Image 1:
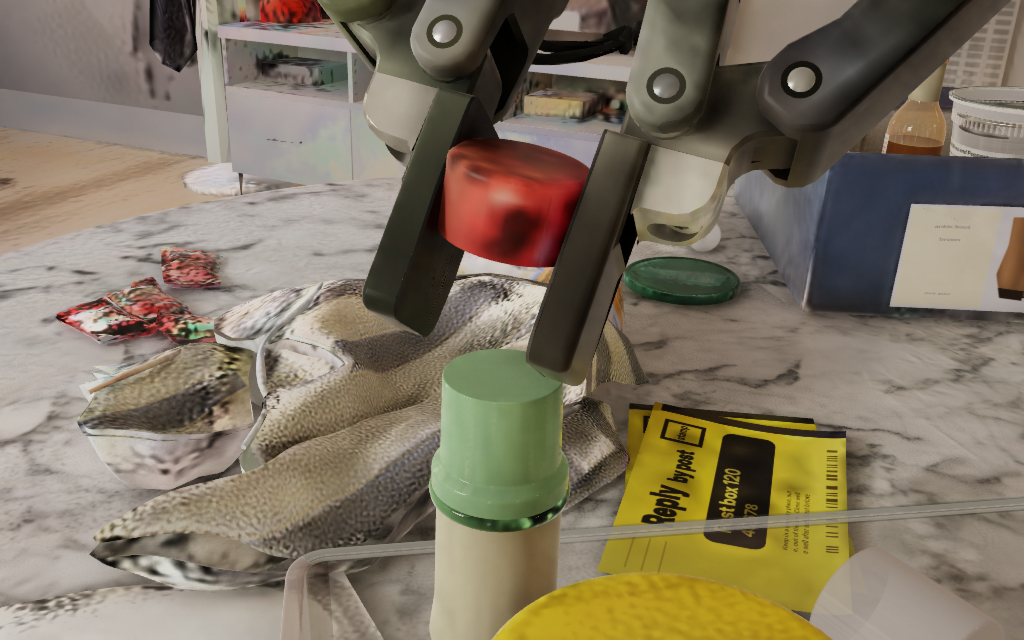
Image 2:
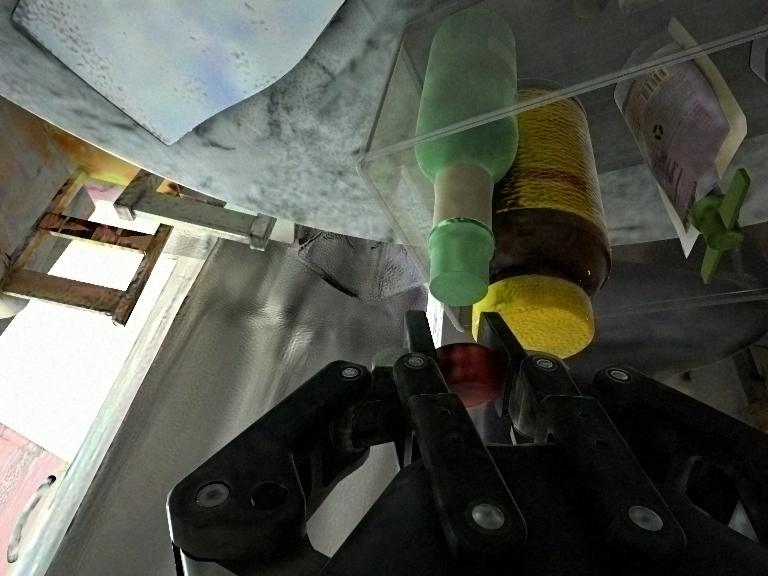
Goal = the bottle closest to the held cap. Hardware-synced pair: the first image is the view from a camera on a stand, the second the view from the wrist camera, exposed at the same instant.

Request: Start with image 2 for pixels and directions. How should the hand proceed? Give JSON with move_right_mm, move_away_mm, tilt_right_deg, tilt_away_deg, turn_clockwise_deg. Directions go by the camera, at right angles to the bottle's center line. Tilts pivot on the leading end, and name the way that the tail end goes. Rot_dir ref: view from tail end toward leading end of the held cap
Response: {"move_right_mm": -1.1, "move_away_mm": -3.9, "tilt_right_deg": -10, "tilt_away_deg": -1, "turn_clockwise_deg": 0}
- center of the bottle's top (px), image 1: (503, 373)
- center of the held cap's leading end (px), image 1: (509, 237)
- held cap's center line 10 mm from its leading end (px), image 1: (521, 179)
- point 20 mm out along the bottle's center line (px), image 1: (506, 268)
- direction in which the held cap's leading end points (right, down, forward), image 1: [-0.20, 0.88, 0.43]
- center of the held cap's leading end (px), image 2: (457, 359)
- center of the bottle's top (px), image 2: (458, 289)
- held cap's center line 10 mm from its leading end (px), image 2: (461, 386)
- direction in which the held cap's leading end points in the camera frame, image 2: [-0.03, -0.80, 0.60]
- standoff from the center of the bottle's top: 27 mm
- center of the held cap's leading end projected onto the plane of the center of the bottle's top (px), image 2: (460, 296)
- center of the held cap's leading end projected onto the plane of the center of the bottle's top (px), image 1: (504, 384)
